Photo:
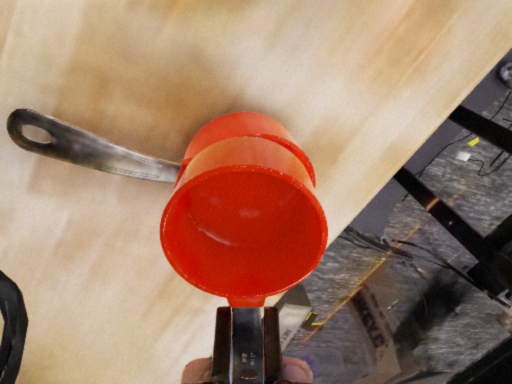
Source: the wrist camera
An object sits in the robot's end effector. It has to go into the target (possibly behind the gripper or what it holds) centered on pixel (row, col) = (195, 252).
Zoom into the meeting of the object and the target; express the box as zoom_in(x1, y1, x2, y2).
zoom_in(100, 50, 380, 330)
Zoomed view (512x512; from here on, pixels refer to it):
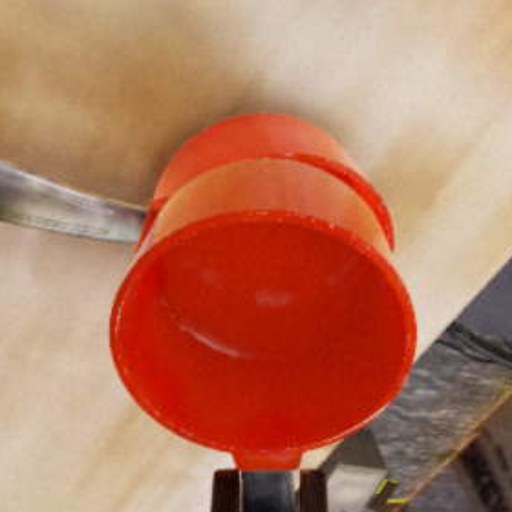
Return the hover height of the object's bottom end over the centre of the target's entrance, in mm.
23.5
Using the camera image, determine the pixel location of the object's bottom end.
(267, 269)
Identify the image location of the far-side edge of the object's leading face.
(295, 360)
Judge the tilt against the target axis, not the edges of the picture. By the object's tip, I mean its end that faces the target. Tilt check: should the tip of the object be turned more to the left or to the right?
left
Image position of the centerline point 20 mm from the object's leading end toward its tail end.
(265, 315)
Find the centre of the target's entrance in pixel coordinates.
(278, 266)
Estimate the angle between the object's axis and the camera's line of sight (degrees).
30
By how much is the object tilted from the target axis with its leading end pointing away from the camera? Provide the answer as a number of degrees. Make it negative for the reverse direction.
8
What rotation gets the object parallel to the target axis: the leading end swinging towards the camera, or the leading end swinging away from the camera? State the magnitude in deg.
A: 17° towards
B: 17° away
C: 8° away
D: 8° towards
D
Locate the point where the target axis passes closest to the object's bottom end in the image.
(295, 316)
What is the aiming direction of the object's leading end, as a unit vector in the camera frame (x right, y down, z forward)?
[-0.01, -0.49, 0.87]
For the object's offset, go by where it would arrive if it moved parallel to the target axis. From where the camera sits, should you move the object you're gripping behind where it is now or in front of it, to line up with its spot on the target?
Behind
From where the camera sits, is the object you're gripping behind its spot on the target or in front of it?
In front
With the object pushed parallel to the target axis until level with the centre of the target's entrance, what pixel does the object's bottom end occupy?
(251, 221)
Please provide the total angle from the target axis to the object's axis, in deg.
13
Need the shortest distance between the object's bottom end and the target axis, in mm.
18.2
